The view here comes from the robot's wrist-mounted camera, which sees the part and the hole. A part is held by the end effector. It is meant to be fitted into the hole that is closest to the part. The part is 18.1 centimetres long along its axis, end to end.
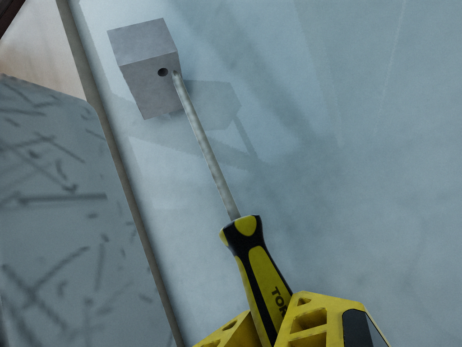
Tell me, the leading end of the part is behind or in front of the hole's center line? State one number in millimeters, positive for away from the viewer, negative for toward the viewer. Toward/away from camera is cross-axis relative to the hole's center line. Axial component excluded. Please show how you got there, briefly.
Leading end at [173, 71], hole at [162, 72]
Gap along the axis ≈ 5.4 mm
Pushed straight in, it lands at [170, 64]
Its miss has a component of 5.1 px toward the viewer
Scale that way ≈ 1.36 px/mm
Offset = 5.1 / 1.36 = 3.7 mm
Answer: -3.7
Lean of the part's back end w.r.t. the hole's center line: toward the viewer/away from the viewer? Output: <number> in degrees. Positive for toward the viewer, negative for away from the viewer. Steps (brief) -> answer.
Leading end at [173, 71]
50 mm back along its center line: [204, 144]
If it were straight, that would be at [204, 144]
The difference has a component of 0.6 px away from the viewer
At about 0.93 px/mm, that's 0.6 / 0.93 = 0.6 mm
Its back end leans asin(0.6 / 50) = 1° that way, so its leading end points toward the viewer
Answer: -1
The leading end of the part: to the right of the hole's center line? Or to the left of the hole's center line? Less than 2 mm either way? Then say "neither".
right
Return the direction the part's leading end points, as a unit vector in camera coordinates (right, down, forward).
[-0.39, -0.87, 0.31]
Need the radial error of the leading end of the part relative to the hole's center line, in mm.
6.9
